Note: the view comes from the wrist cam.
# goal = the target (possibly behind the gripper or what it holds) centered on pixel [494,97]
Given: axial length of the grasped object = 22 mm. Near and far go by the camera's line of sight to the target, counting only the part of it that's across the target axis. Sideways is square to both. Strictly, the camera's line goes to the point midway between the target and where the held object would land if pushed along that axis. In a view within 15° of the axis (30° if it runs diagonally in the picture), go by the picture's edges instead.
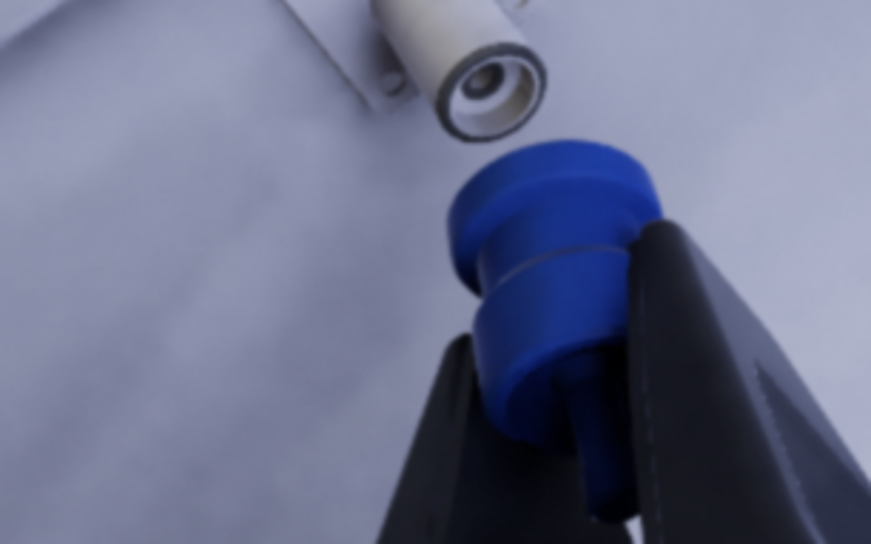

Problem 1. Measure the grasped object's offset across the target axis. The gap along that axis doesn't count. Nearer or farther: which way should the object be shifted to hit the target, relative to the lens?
Nearer
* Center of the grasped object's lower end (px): (550, 210)
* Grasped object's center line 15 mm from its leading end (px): (595, 403)
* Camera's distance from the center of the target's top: 9.2 cm
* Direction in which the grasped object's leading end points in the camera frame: [-0.17, -0.68, 0.71]
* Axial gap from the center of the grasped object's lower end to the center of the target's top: 10.1 mm
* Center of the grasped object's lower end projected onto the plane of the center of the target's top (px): (490, 122)
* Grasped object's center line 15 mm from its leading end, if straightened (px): (661, 371)
